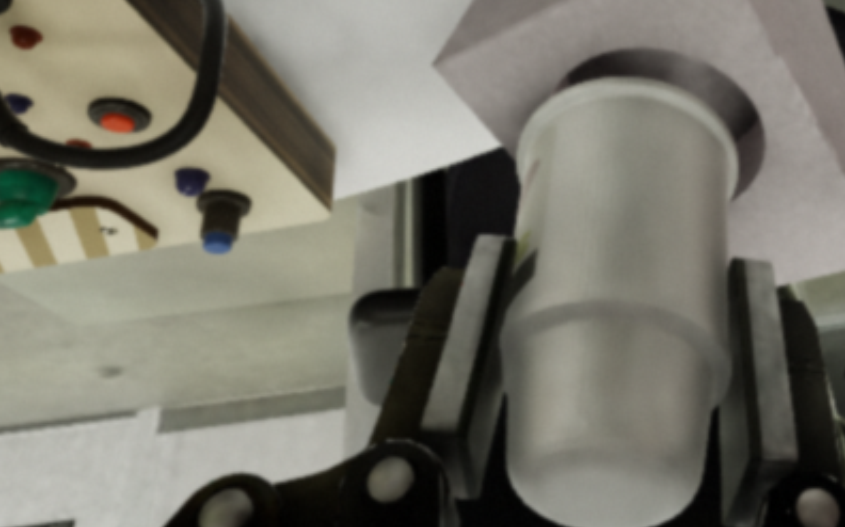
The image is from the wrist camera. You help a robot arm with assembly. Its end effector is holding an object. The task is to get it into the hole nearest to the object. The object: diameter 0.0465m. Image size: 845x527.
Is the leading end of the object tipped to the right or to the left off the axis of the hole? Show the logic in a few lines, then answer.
Leading end at (627, 165)
50 mm back along its center line: (612, 369)
If it were straight, that would be at (575, 370)
The difference has a component of 35.8 px to the right
At about 6.14 px/mm, that's 35.8 / 6.14 = 5.8 mm
Its back end leans asin(5.8 / 50) = 7° that way, so its leading end points to the left
Final answer: Left
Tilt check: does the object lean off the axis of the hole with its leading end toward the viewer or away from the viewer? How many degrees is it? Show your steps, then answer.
If it were straight, the object would be seen about 44° from end-on
It's seen about 42° from end-on
Its back end leans 44 - 42 = 2° toward the viewer, so its leading end points away from the viewer
Final answer: 2° away
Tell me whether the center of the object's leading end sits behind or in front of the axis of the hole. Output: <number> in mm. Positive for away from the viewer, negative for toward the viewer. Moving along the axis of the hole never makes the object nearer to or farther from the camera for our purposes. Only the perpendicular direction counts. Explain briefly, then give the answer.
Leading end at (627, 165), hole at (653, 141)
Gap along the axis ≈ 6.2 mm
Pushed straight in, it lands at (632, 146)
Its miss has a component of 10.1 px away from the viewer
Scale that way ≈ 3.42 px/mm
Offset = 10.1 / 3.42 = 3.0 mm
Final answer: 3.0
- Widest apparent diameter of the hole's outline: 222 px
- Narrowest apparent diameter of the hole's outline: 167 px
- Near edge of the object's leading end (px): (647, 77)
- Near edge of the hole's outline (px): (675, 51)
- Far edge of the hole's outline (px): (634, 214)
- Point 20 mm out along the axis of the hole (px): (638, 206)
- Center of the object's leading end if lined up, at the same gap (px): (648, 160)
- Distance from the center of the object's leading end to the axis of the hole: 5.0 mm
